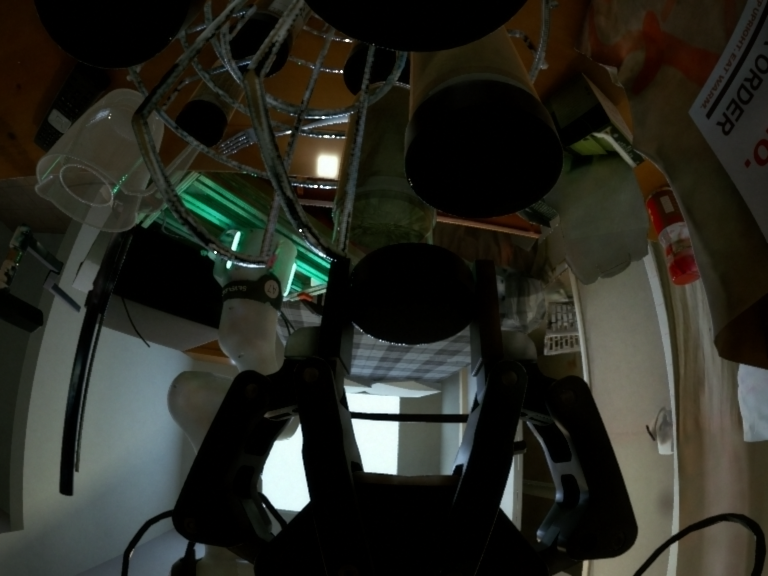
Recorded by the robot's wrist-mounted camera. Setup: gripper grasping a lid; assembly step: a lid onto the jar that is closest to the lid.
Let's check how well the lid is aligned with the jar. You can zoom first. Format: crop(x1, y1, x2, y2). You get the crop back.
crop(290, 180, 530, 420)
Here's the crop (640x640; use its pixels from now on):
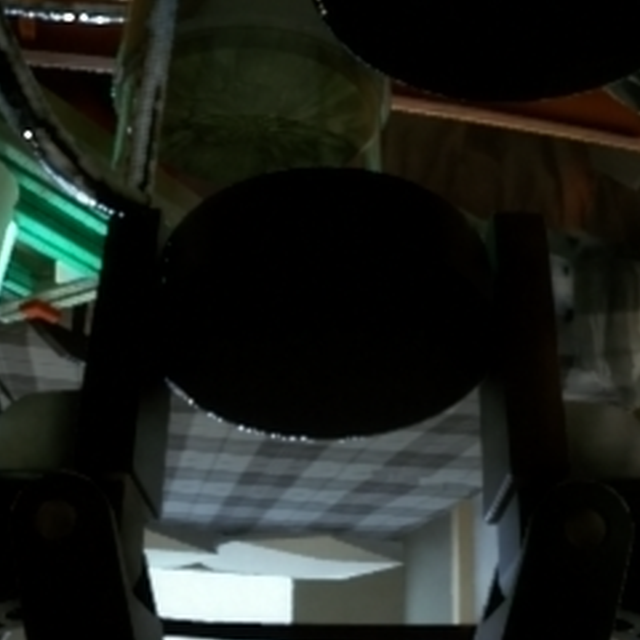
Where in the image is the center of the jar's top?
(250, 125)
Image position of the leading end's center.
(324, 283)
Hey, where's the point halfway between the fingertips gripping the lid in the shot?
(325, 236)
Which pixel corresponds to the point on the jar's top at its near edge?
(247, 47)
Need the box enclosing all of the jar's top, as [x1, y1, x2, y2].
[130, 47, 372, 187]
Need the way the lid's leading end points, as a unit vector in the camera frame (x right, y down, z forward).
[0.05, -0.78, 0.62]
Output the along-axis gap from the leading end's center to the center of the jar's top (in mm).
26.9 mm
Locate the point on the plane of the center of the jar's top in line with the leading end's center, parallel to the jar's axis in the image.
(325, 121)
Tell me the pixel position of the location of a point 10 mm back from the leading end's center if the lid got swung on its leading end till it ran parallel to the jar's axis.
(324, 352)
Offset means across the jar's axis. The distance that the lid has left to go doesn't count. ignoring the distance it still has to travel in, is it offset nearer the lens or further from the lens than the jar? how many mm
nearer the lens, 1.5 mm
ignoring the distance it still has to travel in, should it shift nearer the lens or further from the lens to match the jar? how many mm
further from the lens, 1.5 mm
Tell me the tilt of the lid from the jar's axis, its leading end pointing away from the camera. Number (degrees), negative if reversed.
14
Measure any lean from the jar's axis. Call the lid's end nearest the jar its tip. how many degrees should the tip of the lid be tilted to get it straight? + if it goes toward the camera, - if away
+14°
